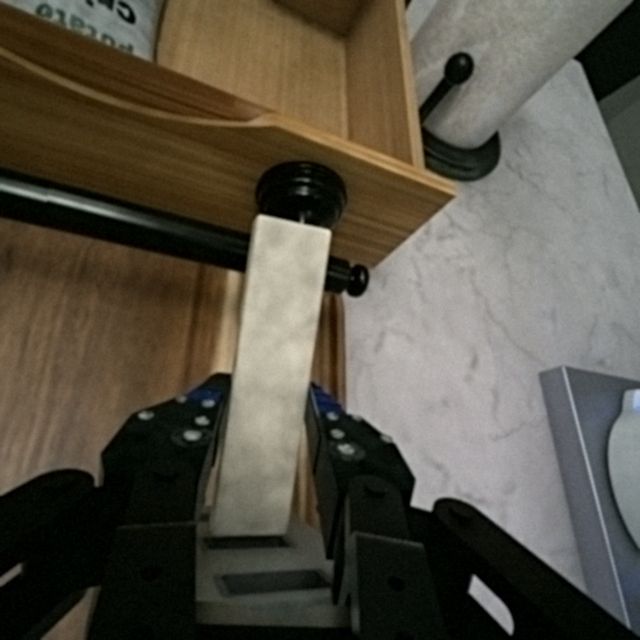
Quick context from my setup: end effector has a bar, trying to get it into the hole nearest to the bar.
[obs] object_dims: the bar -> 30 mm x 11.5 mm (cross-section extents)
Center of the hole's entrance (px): (247, 542)
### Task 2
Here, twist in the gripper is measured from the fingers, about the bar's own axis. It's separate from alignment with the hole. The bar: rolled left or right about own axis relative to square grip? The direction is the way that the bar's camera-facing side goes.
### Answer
Right
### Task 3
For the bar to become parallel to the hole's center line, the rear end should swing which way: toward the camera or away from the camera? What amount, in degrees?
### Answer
Away, 14 degrees
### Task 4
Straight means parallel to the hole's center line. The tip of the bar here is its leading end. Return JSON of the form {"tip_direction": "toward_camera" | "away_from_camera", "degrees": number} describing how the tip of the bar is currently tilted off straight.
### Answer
{"tip_direction": "away_from_camera", "degrees": 14}
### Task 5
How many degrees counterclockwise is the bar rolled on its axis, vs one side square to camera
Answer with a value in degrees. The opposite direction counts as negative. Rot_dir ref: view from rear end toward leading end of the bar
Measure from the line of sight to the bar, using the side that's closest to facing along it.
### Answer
12
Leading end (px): (248, 529)
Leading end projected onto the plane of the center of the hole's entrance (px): (246, 542)
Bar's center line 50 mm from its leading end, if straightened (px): (264, 402)
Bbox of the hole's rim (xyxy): [202, 536, 291, 549]
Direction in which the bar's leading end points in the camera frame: [-0.15, 0.99, 0.00]
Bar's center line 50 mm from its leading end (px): (266, 406)
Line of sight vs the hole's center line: 74 degrees
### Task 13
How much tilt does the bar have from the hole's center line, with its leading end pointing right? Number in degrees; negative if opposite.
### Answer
-1
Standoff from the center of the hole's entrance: 5 mm
